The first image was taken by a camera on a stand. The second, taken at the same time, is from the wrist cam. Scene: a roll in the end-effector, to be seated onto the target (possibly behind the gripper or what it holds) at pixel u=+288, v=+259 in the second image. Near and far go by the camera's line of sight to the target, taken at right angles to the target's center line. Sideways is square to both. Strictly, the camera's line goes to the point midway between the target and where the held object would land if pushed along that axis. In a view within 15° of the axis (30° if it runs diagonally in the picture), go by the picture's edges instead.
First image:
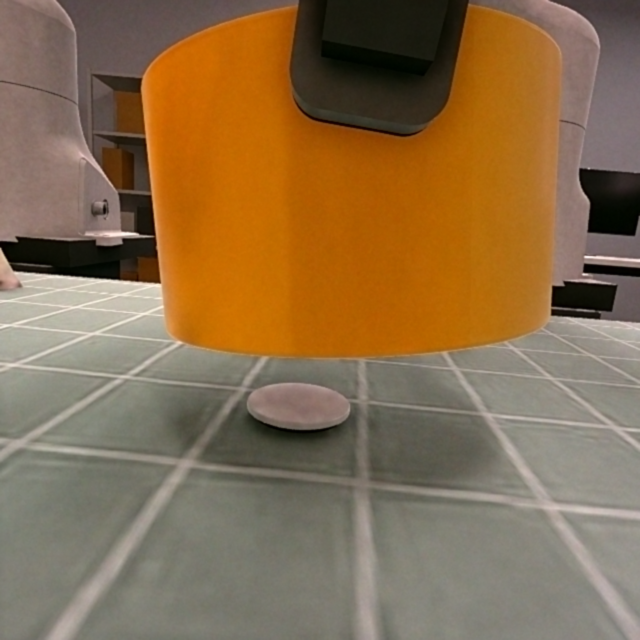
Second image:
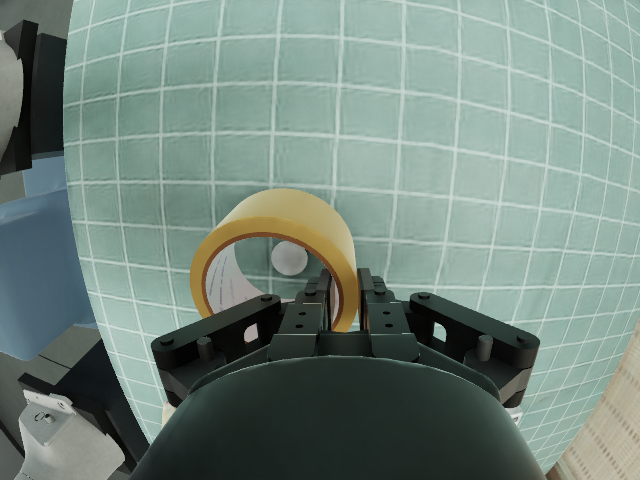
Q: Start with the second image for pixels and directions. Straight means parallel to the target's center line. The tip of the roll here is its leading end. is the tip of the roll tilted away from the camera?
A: no
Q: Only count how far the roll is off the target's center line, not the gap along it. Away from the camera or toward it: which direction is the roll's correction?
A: Away from the camera.
